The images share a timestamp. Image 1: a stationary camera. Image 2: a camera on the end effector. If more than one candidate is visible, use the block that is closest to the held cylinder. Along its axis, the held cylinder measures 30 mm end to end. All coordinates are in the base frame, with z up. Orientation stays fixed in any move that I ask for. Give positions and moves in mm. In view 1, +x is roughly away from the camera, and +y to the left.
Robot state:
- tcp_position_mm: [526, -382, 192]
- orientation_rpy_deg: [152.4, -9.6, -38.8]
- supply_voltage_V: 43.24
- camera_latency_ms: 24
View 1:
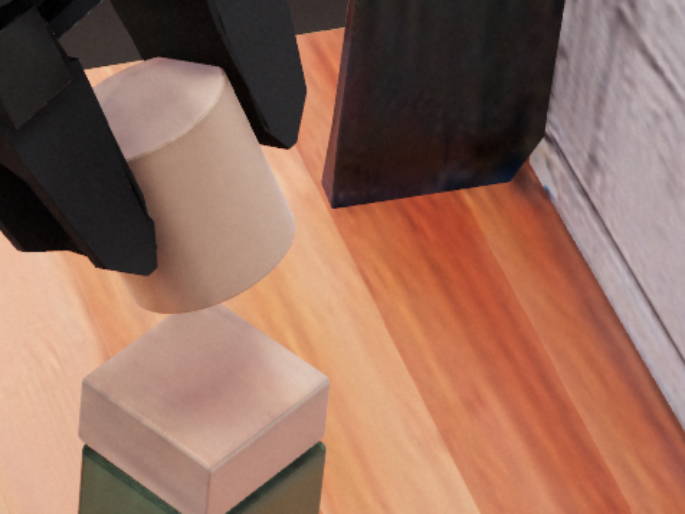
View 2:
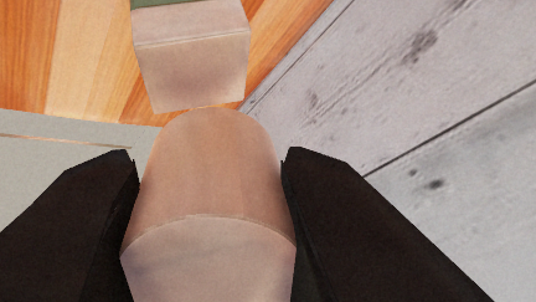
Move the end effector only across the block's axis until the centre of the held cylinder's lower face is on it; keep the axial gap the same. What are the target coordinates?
[526, -383, 192]
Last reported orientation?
[152.4, -9.6, -38.8]
